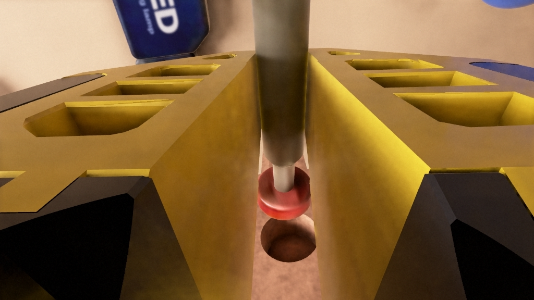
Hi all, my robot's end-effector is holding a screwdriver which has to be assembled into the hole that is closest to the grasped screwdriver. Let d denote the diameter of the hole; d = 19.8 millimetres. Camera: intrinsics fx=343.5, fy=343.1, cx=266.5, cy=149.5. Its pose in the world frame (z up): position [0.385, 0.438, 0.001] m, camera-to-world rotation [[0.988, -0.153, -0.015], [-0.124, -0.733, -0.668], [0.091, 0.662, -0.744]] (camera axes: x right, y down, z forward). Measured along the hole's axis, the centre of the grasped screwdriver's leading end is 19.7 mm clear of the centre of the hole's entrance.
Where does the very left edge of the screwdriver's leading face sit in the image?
(256, 200)
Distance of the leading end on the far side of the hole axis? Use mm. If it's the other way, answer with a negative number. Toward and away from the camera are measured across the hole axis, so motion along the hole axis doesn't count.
0.1
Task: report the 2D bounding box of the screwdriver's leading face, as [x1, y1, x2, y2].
[257, 176, 311, 221]
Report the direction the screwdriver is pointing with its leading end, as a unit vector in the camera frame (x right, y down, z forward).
[0.05, 0.69, 0.72]
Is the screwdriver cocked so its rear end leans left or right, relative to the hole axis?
Right
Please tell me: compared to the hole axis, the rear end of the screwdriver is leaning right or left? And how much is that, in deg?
Right, 4°
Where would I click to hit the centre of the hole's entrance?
(289, 235)
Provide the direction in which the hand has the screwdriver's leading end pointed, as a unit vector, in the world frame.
[-0.07, -0.99, -0.08]
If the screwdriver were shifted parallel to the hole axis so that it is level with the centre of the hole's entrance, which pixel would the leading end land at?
(289, 235)
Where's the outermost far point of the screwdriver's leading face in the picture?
(281, 176)
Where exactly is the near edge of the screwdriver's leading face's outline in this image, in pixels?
(287, 221)
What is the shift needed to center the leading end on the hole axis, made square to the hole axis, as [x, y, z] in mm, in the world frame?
[0.0, 0.0, 0.1]
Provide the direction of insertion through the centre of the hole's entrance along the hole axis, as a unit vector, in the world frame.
[0.00, -1.00, 0.00]
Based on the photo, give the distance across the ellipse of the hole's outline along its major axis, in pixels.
59 px
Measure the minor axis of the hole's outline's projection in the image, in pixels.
50 px
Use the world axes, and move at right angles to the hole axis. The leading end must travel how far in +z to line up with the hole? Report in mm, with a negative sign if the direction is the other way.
0.1
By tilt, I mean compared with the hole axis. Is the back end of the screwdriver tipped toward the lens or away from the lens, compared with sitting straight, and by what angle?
Toward the lens, 4°
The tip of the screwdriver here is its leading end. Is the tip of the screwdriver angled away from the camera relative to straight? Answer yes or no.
yes
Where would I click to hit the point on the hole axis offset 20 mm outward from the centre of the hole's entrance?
(284, 197)
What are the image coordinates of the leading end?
(284, 197)
